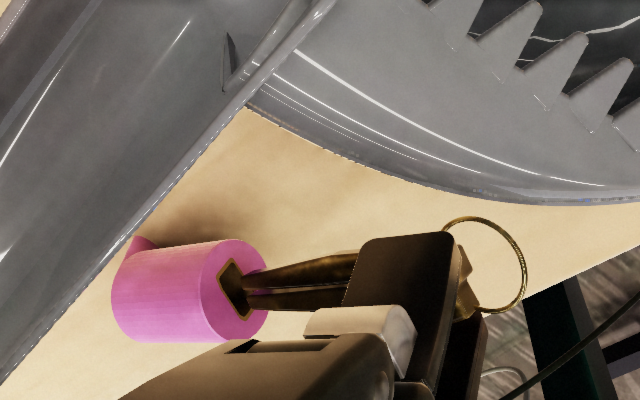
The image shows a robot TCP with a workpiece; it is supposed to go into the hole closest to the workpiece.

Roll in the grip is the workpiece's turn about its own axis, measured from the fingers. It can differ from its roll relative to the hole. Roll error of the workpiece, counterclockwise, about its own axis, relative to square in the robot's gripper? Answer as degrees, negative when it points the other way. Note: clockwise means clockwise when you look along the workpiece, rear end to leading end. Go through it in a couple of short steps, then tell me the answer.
Across its leading end, its midline runs from [244, 273] to [253, 304]
Square in the fingers, that would run from [240, 277] to [257, 300]
So it's rolled about 27° clockwise
So: -27
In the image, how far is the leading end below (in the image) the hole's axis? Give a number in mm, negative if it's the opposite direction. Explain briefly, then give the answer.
Leading end at [249, 289], hole at [237, 290]
Gap along the axis ≈ 2.1 mm
Pushed straight in, it lands at [243, 289]
Its miss has a component of 0.4 px up in the image
Scale that way ≈ 3.63 px/mm
Offset = 0.4 / 3.63 = 0.1 mm
So: -0.1
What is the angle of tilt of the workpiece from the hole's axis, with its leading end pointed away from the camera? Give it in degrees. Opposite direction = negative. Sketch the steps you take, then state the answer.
Leading end at [249, 289]
50 mm back along its center line: [406, 281]
If it were straight, that would be at [406, 277]
The difference has a component of 0.9 px towards the camera
At about 2.15 px/mm, that's 0.9 / 2.15 = 0.4 mm
Its rear end leans asin(0.4 / 50) = 0° that way
So: 0
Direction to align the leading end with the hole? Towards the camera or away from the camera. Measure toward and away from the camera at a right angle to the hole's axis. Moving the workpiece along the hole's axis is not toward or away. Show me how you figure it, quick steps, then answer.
Leading end at [249, 289], hole at [237, 290]
Gap along the axis ≈ 2.1 mm
Pushed straight in, it lands at [243, 289]
Its miss has a component of 5.9 px away from the camera
Scale that way ≈ 2.52 px/mm
Offset = 5.9 / 2.52 = 2.3 mm
So: towards
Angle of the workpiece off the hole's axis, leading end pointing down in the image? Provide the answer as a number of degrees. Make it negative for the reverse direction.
-1
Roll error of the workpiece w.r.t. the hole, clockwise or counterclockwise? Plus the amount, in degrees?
clockwise, 22°
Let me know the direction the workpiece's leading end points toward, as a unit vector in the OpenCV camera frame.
[-0.79, 0.12, 0.60]
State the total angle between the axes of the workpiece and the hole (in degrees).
1°
